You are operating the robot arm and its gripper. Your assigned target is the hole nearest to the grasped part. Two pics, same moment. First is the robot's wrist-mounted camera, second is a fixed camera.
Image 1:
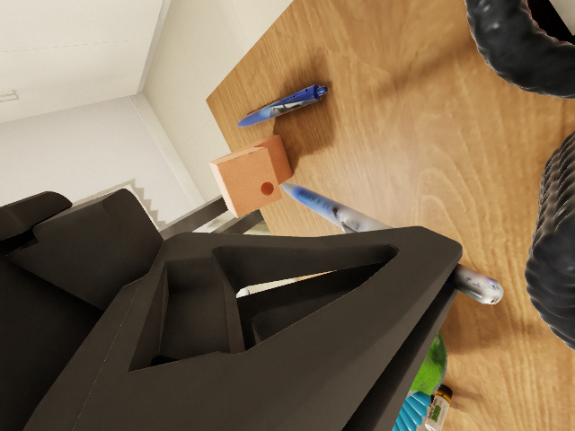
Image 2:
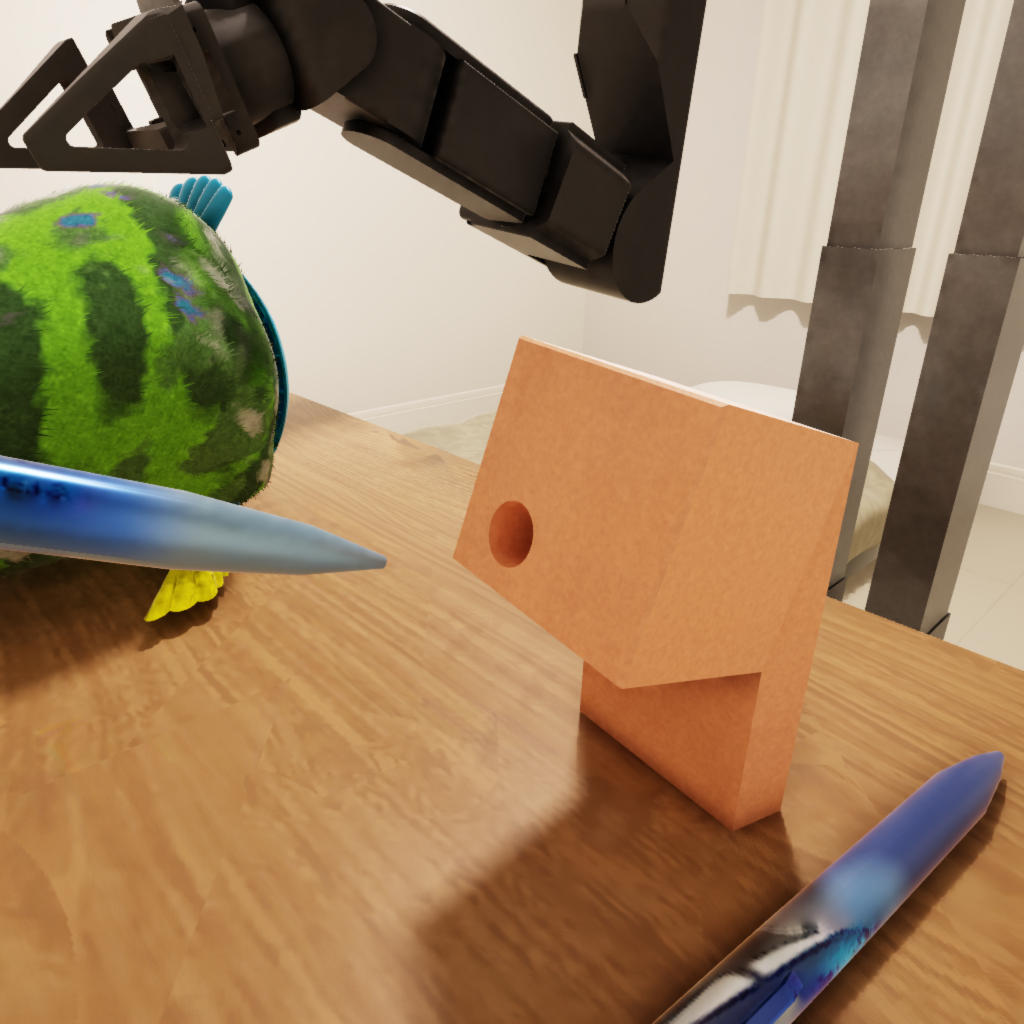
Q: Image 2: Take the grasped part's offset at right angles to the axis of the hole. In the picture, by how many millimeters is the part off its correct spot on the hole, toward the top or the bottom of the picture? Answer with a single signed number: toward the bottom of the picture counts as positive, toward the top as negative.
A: +5.7 mm

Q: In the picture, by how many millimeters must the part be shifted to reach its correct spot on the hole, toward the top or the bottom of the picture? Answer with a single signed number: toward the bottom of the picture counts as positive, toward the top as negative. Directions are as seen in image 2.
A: -5.7 mm

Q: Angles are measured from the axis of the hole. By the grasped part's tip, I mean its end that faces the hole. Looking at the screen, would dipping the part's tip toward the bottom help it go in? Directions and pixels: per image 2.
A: No

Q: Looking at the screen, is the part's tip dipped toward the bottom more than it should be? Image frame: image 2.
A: Yes

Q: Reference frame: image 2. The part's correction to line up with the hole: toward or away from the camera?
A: Away

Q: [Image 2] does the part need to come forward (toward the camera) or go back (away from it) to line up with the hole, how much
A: back, 4.9 mm

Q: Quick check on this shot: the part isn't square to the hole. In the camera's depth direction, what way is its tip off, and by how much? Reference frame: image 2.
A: Away from the camera, 1.6°

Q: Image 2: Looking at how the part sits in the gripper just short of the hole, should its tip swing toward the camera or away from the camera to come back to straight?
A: Its tip should swing 1.6° toward the camera.

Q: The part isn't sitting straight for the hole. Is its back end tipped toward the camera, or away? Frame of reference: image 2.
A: Toward
